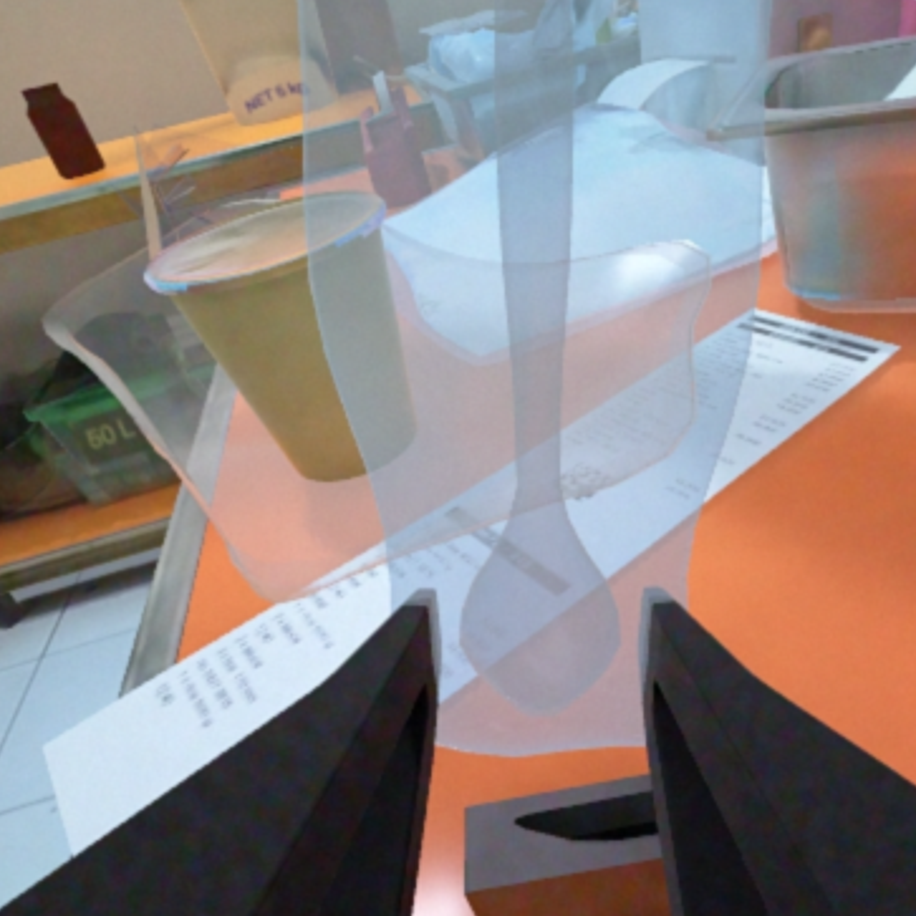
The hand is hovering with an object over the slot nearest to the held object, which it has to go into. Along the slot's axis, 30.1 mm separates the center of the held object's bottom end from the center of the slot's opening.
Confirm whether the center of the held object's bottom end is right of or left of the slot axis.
left

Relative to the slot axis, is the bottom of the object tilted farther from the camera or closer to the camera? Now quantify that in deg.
0°
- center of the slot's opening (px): [640, 814]
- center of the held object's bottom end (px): [541, 744]
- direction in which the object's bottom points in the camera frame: [0.00, 0.83, 0.56]
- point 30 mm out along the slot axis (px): [621, 723]
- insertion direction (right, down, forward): [0.18, 0.79, 0.58]
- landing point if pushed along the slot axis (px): [569, 833]
